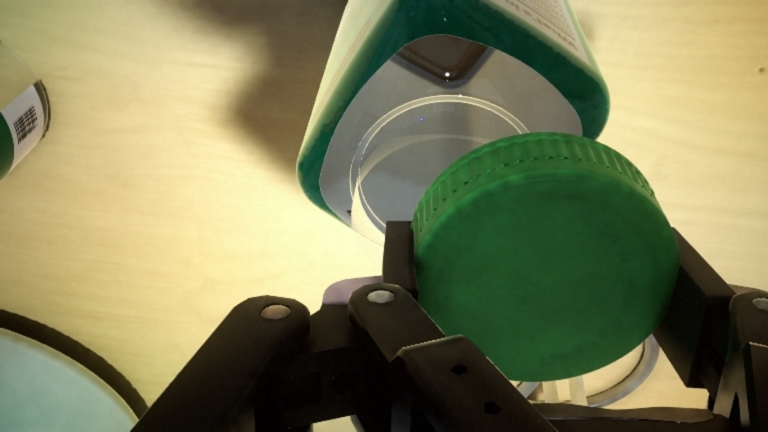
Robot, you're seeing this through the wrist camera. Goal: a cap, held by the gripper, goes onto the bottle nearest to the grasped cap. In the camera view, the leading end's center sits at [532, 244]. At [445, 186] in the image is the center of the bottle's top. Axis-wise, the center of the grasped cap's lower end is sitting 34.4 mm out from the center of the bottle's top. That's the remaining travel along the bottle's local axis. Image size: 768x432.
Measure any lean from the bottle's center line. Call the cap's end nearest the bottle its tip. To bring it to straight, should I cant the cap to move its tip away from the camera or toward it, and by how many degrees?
Tip toward the camera, 4°
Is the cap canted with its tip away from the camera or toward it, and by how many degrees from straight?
Tip away from the camera, 4°
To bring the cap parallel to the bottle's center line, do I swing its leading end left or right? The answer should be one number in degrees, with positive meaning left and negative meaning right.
-2
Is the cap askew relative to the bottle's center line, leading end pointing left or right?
Left
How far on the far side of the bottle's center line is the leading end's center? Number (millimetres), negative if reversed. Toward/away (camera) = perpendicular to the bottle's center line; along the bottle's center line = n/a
-4
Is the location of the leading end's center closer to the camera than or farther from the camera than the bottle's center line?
Closer
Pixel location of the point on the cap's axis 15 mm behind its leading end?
[542, 283]
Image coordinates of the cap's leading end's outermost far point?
[536, 336]
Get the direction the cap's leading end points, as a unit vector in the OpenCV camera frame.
[0.04, -0.53, 0.85]
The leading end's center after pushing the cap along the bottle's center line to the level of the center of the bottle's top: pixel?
[518, 167]
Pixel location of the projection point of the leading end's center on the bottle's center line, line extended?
[446, 264]
